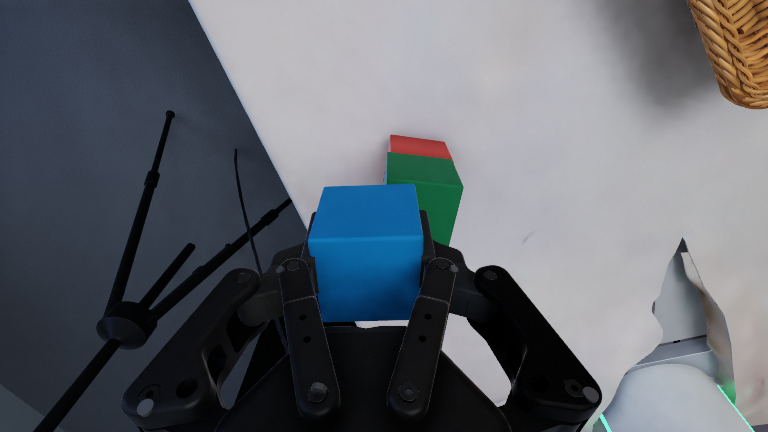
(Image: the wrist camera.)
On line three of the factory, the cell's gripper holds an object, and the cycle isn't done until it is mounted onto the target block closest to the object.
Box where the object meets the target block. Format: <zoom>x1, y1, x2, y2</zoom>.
<zoom>230, 80, 520, 370</zoom>
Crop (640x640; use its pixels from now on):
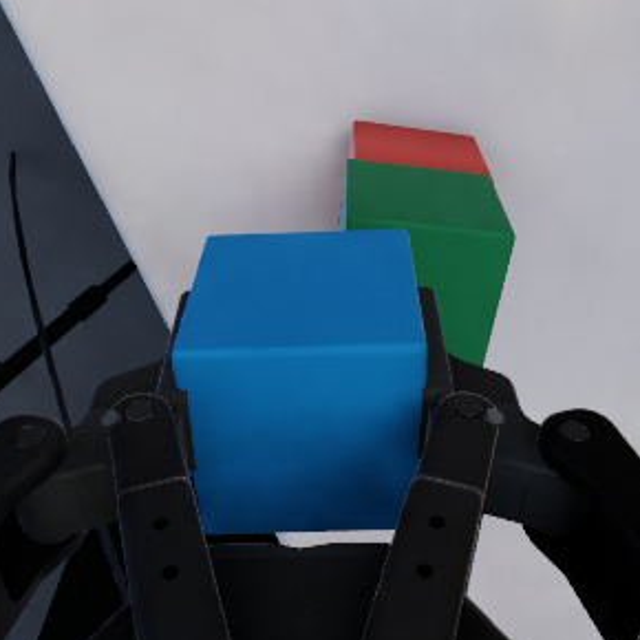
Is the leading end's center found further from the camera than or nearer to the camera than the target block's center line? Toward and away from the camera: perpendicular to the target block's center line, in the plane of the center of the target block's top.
nearer
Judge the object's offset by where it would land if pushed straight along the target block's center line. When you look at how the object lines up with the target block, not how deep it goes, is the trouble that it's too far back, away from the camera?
No
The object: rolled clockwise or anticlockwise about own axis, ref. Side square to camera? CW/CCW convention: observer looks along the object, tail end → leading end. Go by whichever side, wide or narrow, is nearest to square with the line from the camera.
anticlockwise
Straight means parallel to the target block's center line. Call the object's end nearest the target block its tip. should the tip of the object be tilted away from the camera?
yes
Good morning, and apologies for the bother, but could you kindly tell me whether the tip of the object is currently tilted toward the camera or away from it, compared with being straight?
Toward
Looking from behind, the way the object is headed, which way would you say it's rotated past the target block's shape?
Counterclockwise.
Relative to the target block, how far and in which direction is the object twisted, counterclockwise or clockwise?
It's twisted 9° counterclockwise.
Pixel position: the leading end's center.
(312, 317)
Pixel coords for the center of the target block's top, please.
(419, 298)
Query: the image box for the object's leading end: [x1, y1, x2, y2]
[205, 226, 408, 396]
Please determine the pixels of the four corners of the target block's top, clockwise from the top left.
(348, 216), (518, 234), (483, 371), (329, 356)
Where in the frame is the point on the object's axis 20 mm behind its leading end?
(310, 363)
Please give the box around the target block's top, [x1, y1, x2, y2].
[329, 216, 518, 371]
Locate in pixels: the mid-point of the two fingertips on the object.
(308, 315)
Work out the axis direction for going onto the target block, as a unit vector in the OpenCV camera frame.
[0.00, -0.50, 0.87]
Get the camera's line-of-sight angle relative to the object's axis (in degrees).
33°
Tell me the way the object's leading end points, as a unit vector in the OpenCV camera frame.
[0.00, -0.53, 0.85]
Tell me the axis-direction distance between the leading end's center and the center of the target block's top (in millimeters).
35.6 mm
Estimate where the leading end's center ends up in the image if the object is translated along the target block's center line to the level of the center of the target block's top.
(315, 254)
